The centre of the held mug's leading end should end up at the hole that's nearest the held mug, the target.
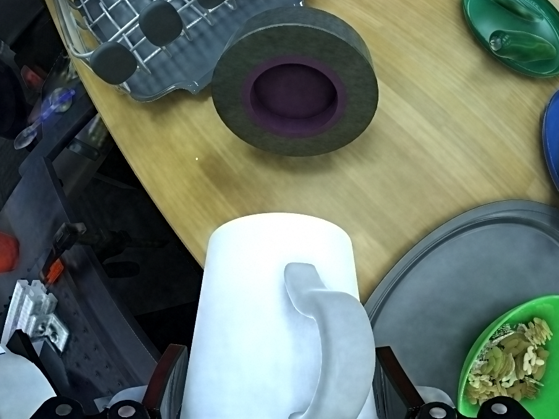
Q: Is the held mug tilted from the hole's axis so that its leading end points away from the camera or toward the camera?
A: away
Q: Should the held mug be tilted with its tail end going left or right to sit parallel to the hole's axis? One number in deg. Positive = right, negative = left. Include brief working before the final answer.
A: Leading end at (280,250)
50 mm back along its center line: (280,363)
If it were straight, that would be at (269,363)
The difference has a component of 10.8 px right
At about 2.6 px/mm, that's 10.8 / 2.6 = 4.2 mm
Its tail end leans asin(4.2 / 50) = 5° that way, so its leading end points left
Final answer: -5
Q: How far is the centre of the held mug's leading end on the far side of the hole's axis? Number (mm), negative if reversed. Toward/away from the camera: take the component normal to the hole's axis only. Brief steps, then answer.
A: Leading end at (280,250), hole at (293,100)
Gap along the axis ≈ 127.3 mm
Pushed straight in, it lands at (298,82)
Its miss has a component of 19.1 px toward the camera
Scale that way ≈ 1.1 px/mm
Offset = 19.1 / 1.1 = 17.4 mm
Final answer: -17.4
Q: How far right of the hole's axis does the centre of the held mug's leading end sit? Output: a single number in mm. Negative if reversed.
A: 1.8
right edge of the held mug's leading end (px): (349,251)
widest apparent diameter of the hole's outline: 88 px
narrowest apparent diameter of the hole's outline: 69 px
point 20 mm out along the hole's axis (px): (291,118)
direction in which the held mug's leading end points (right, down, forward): [-0.02, -0.78, 0.62]
